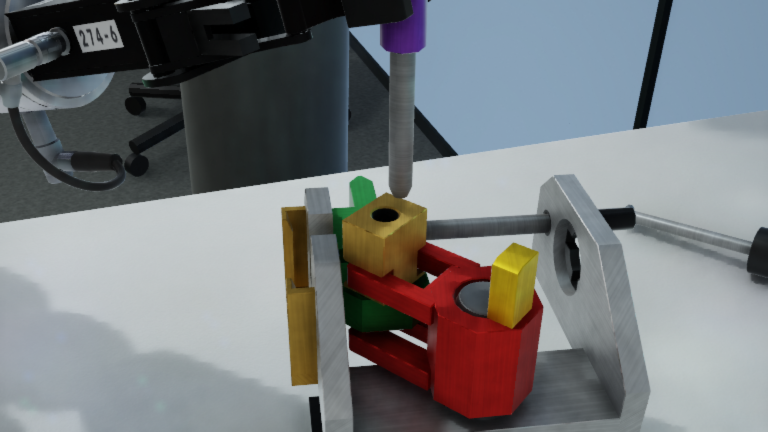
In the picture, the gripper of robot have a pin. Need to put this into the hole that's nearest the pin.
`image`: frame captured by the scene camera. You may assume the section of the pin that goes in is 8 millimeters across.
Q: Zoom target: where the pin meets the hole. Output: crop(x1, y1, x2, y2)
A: crop(320, 110, 460, 250)
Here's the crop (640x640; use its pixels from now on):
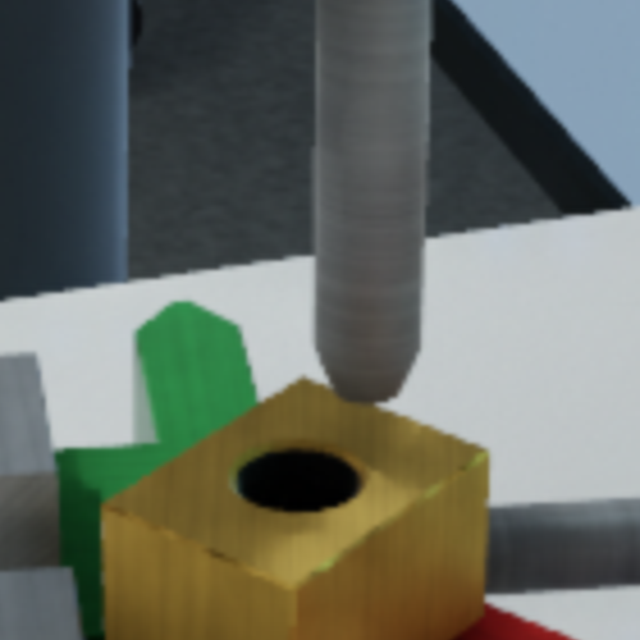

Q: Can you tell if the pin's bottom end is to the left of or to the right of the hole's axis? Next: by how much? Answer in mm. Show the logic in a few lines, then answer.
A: Lower end at (366, 390), hole at (297, 476)
Gap along the axis ≈ 4.8 mm
Pushed straight in, it lands at (364, 444)
Its miss has a component of 66.1 px to the right
Scale that way ≈ 13.51 px/mm
Offset = 66.1 / 13.51 = 4.9 mm
Answer: right, 4.9 mm

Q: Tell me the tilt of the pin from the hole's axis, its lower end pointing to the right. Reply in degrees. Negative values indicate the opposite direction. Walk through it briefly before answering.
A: Lower end at (366, 390)
20 mm back along its center line: (371, 145)
If it were straight, that would be at (374, 148)
The difference has a component of 3.9 px to the left
At about 14.08 px/mm, that's 3.9 / 14.08 = 0.3 mm
Its upper end leans asin(0.3 / 20) = 1° that way, so its lower end points to the right
Answer: 1

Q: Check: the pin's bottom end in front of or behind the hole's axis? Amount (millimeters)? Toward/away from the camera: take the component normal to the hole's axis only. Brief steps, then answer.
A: Lower end at (366, 390), hole at (297, 476)
Gap along the axis ≈ 4.8 mm
Pushed straight in, it lands at (364, 444)
Its miss has a component of 33.7 px away from the viewer
Scale that way ≈ 7.14 px/mm
Offset = 33.7 / 7.14 = 4.7 mm
Answer: behind, 4.7 mm

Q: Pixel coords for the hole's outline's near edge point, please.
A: (295, 509)

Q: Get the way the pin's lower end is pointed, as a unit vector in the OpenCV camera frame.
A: [-0.01, 0.86, 0.52]

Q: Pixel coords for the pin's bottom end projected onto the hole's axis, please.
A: (298, 421)
